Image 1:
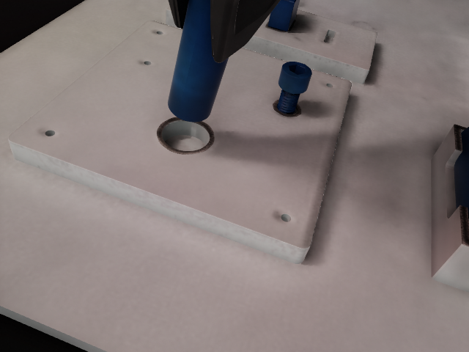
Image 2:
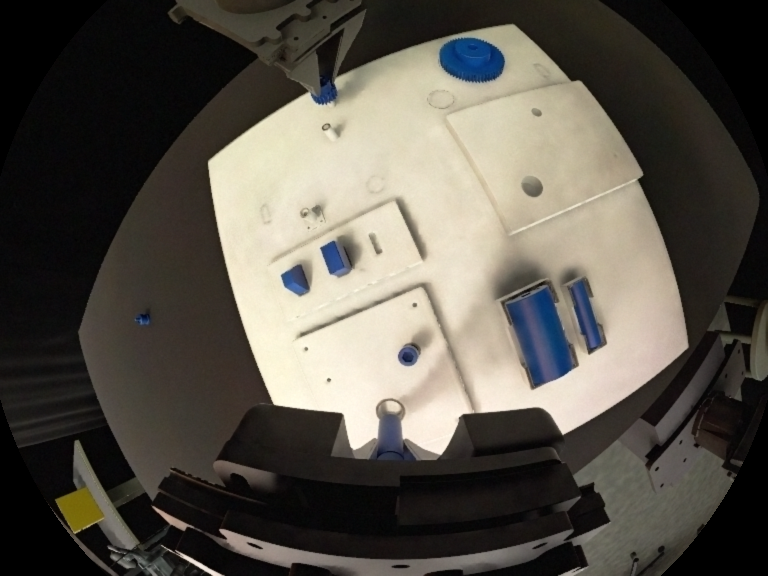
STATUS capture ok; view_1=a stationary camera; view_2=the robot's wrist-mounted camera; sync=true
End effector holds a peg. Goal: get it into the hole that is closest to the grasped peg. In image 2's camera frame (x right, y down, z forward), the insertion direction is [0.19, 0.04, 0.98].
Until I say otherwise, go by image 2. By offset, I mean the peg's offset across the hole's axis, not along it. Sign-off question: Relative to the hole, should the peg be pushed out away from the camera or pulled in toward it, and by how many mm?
In toward the camera, 1.1 mm

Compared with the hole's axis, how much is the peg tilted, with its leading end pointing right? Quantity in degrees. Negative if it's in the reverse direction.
-10

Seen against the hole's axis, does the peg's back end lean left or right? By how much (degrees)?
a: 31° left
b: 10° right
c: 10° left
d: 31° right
b
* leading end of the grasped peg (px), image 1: (189, 106)
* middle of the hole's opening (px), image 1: (186, 134)
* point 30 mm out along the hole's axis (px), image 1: (192, 67)
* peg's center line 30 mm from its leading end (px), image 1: (208, 36)
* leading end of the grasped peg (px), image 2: (390, 423)
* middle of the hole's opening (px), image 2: (390, 412)
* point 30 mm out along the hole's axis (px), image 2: (382, 429)
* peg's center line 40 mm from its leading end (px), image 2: (390, 454)
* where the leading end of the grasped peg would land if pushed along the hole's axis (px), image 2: (393, 414)
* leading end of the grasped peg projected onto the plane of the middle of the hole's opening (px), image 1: (186, 140)

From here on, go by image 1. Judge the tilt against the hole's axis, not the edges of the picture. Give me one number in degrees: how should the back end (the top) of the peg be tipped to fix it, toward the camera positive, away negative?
-7°
